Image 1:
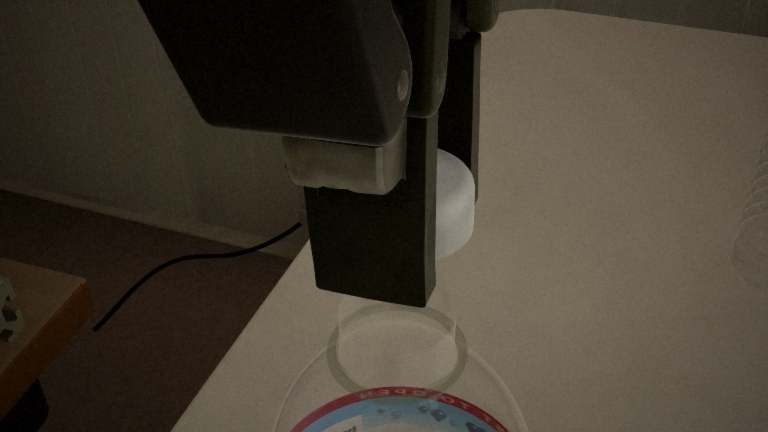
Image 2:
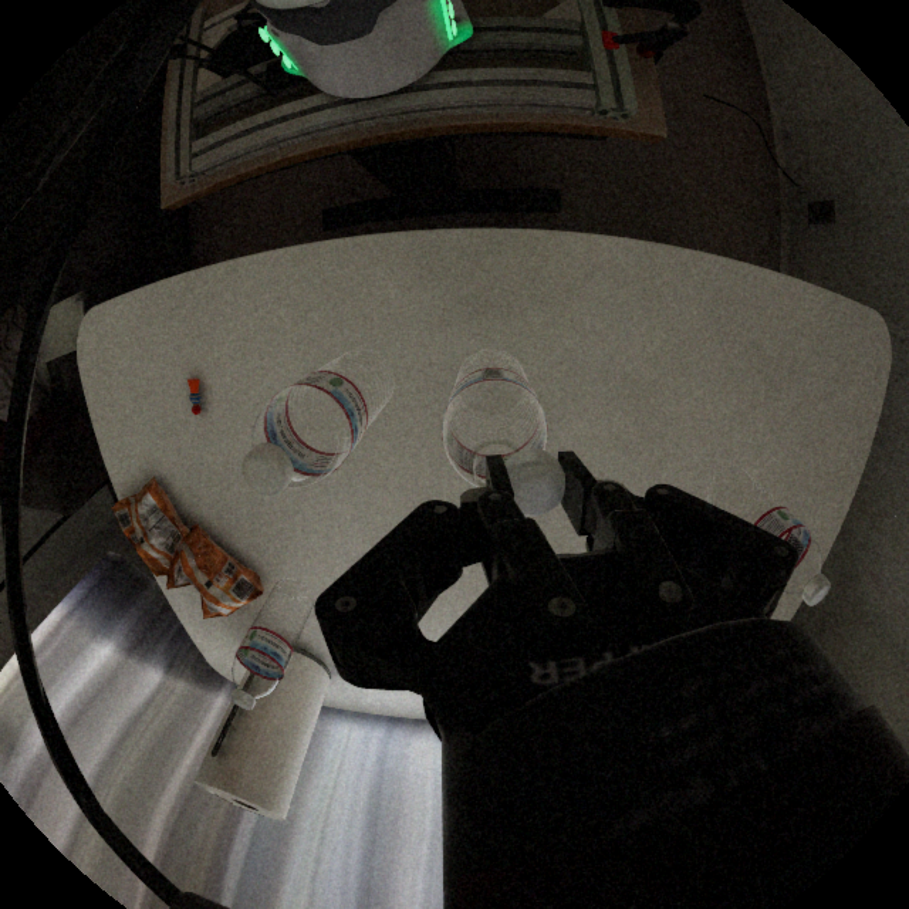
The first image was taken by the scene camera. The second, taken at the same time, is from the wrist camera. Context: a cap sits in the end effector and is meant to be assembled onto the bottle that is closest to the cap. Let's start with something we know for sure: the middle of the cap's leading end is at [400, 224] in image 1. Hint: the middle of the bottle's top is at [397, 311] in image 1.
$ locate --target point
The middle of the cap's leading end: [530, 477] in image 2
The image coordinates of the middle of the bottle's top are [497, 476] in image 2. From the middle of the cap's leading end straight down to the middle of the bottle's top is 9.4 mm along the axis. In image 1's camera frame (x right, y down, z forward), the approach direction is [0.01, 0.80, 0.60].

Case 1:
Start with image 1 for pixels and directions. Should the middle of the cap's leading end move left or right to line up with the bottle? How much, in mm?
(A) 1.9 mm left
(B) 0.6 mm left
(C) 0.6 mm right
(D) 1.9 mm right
B
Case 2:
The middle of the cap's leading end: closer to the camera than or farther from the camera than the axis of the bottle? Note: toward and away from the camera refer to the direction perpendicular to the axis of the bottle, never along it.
Farther
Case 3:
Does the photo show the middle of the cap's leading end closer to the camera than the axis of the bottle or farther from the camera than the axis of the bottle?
Farther
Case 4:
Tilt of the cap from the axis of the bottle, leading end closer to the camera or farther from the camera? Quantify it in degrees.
4° closer
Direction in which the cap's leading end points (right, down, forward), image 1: [-0.01, 0.84, 0.54]
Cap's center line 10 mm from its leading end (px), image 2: [535, 488]
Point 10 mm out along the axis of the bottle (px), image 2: [498, 486]
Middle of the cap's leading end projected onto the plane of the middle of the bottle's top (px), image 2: [528, 467]
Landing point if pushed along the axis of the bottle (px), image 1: [400, 261]
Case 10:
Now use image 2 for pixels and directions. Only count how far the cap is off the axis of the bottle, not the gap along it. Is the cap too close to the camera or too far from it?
Too close
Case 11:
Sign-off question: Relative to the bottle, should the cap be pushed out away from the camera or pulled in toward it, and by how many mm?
Out away from the camera, 1.7 mm
